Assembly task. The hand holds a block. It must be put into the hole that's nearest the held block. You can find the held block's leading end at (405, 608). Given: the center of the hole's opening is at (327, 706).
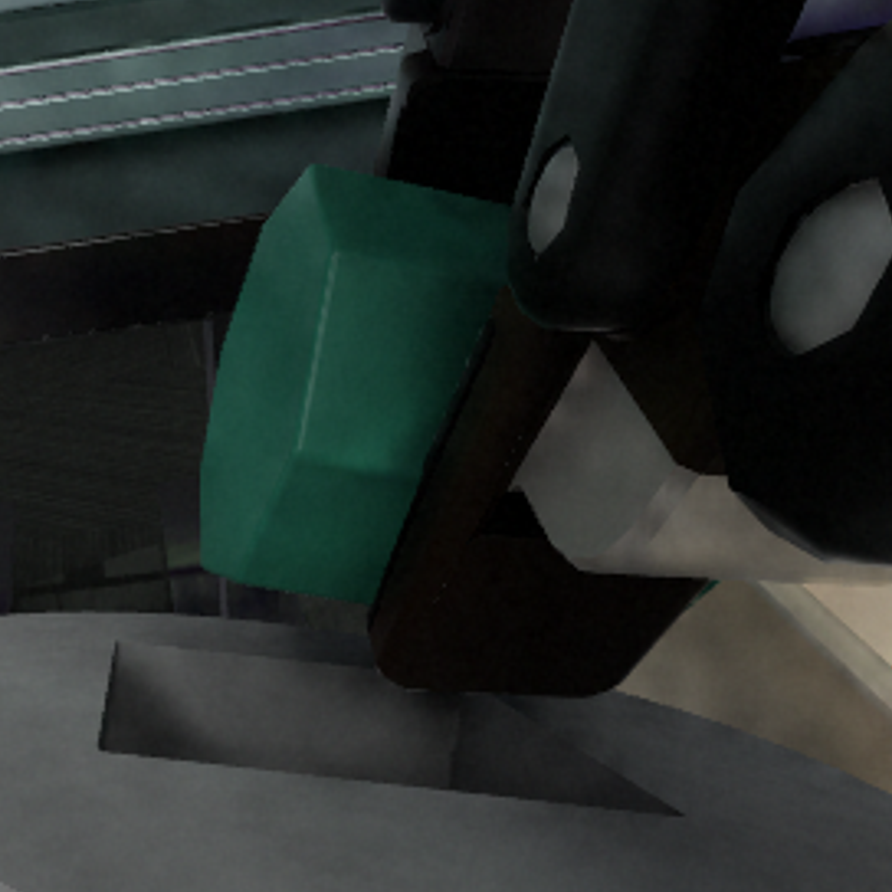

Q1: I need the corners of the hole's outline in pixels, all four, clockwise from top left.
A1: (116, 640), (469, 679), (688, 817), (90, 751)
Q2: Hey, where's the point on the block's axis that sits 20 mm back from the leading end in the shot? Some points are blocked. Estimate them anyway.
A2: (445, 410)
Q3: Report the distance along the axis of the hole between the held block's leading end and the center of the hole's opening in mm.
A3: 9.0 mm
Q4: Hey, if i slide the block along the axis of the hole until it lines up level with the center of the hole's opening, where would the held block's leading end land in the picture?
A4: (392, 695)
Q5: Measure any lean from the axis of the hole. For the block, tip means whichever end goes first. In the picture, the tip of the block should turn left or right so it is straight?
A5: right
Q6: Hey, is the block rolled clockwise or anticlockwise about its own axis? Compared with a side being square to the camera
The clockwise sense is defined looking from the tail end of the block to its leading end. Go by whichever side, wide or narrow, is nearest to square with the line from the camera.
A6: anticlockwise
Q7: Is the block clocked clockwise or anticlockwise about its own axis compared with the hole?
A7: anticlockwise
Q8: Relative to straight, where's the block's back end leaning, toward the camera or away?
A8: It's leaning away from the camera.
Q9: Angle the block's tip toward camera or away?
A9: away
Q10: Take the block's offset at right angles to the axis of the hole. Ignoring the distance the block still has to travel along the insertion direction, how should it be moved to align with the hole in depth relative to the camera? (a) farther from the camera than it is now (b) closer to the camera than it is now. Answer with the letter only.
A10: b
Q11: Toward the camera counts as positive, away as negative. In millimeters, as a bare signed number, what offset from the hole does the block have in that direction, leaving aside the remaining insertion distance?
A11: -9.3
